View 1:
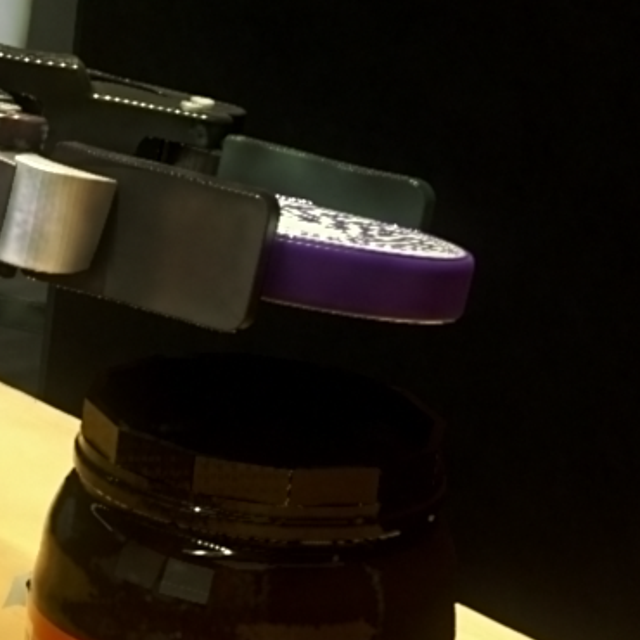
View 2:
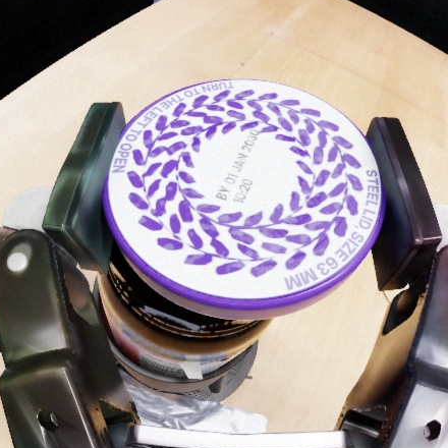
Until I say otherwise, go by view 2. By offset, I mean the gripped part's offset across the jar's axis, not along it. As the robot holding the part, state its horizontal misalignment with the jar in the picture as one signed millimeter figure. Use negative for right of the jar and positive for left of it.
-5.9 mm
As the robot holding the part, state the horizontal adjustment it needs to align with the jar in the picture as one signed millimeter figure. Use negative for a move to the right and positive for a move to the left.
+5.9 mm
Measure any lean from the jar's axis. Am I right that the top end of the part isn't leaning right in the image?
Yes
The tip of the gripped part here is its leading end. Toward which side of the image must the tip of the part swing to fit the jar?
Left
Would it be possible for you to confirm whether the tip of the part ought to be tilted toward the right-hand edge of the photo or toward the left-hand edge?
It ought to be tilted toward the left-hand edge.
